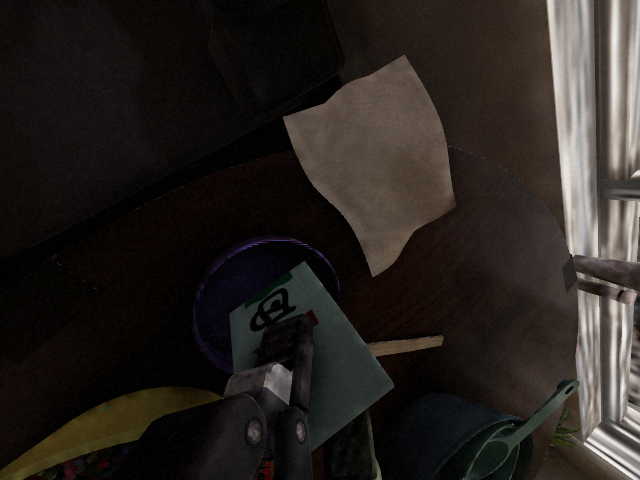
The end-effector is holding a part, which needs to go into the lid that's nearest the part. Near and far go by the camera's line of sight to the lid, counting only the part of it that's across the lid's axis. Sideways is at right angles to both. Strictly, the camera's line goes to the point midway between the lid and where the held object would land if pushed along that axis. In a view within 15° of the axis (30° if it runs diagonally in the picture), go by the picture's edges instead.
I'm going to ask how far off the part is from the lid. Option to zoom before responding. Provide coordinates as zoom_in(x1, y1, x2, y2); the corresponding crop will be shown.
zoom_in(110, 120, 450, 460)
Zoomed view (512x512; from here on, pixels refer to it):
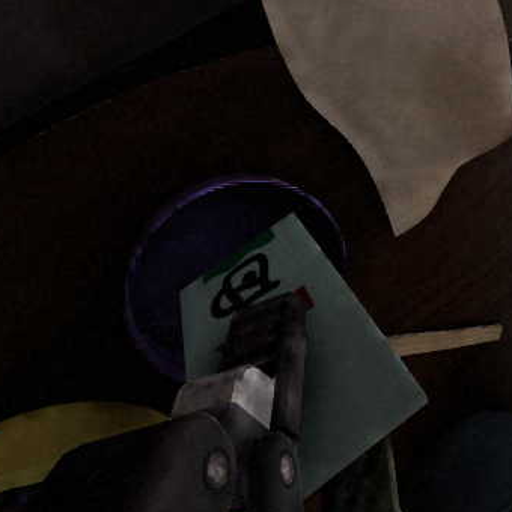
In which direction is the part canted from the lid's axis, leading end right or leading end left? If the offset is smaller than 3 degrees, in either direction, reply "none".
Right
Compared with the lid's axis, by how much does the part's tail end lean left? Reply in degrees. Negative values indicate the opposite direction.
7
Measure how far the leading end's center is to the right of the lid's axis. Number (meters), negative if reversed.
0.0073
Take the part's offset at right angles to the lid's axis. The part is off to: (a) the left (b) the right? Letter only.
b
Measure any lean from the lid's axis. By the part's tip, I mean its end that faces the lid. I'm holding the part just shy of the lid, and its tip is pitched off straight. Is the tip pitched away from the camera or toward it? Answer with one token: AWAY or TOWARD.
TOWARD
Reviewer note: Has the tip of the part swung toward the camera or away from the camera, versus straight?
The tip has swung 4° toward the camera.
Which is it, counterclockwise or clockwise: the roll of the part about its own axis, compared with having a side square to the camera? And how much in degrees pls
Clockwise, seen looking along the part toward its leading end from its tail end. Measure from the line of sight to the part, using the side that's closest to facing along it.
13 degrees counterclockwise
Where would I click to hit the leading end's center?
(272,291)
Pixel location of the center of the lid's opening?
(248,288)
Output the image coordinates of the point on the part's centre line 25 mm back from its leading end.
(289,333)
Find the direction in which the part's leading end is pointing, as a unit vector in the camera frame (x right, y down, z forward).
[-0.34, -0.33, 0.88]
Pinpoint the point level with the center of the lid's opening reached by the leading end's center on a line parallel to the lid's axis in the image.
(264,280)
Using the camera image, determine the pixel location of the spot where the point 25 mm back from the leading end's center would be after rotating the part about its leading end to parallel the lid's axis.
(294,325)
